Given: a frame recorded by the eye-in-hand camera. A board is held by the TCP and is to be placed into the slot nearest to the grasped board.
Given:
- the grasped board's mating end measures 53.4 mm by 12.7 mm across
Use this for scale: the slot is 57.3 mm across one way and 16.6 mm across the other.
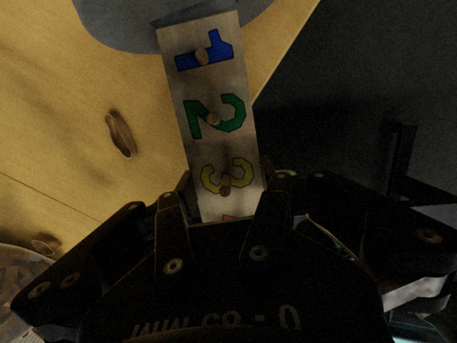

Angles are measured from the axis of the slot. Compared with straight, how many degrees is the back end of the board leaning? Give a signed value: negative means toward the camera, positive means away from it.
-5°

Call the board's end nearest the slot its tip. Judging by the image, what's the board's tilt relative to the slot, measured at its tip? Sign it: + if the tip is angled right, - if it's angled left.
6°

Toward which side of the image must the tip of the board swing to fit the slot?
Left

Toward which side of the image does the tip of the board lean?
Right

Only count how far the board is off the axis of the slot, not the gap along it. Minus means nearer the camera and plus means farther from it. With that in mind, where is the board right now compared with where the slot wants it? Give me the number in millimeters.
+2.0 mm
